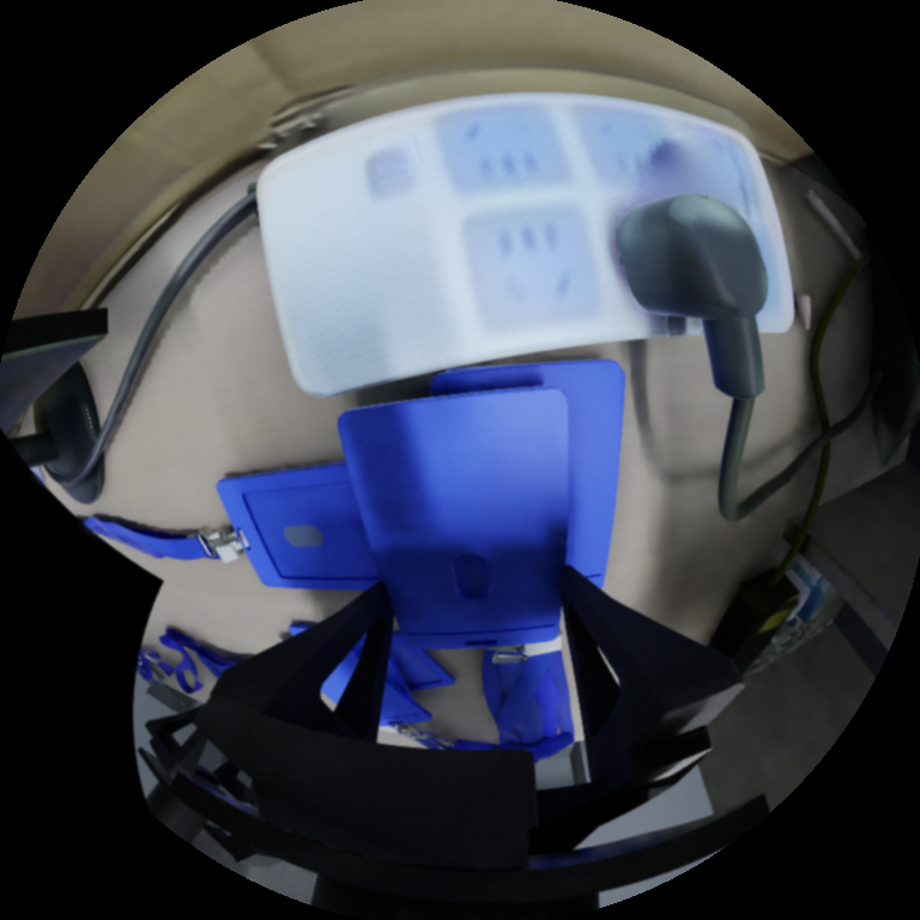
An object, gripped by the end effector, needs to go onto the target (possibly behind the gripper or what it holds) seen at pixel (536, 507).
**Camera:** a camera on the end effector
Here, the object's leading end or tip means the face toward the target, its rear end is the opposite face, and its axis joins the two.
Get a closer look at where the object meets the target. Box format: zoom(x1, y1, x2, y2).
zoom(240, 200, 730, 690)
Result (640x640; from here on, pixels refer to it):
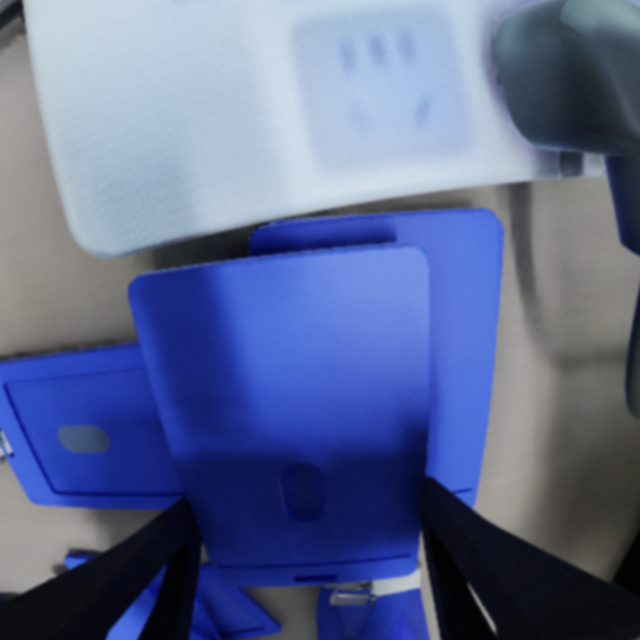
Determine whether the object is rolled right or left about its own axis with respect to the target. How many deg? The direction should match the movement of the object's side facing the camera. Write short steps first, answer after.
Across its leading end, its midline runs from (180, 462) to (424, 443)
Matched to the target, that would run from (180, 462) to (424, 443)
So it's rolled about 0°
Final answer: 0°
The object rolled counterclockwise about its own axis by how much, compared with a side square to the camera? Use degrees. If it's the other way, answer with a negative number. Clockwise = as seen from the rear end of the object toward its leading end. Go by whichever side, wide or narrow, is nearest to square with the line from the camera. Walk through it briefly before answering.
Across its leading end, its midline runs from (180, 462) to (424, 443)
Square to the camera, that would run from (176, 449) to (422, 457)
So it's rolled about 8° counterclockwise
Final answer: 8
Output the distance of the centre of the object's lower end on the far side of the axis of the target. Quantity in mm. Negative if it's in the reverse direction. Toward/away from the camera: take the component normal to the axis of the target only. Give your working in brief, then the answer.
Leading end at (299, 456), target at (387, 401)
Gap along the axis ≈ 16.9 mm
Pushed straight on, it lands at (300, 423)
Its miss has a component of 7.1 px away from the camera
Scale that way ≈ 2.77 px/mm
Offset = 7.1 / 2.77 = 2.6 mm
Final answer: 2.6
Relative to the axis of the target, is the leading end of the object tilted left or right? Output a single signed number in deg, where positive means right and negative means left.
1
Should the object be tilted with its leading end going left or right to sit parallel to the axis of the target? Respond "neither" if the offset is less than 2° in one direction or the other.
neither
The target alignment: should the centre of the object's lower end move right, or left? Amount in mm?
Right, 27.4 mm
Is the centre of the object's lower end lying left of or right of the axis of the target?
Left
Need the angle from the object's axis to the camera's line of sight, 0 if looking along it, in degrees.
37°
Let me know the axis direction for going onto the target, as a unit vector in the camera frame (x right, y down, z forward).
[0.03, -0.38, 0.93]
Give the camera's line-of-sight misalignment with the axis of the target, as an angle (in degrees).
32°
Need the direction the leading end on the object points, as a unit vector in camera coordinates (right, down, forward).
[0.05, -0.37, 0.93]
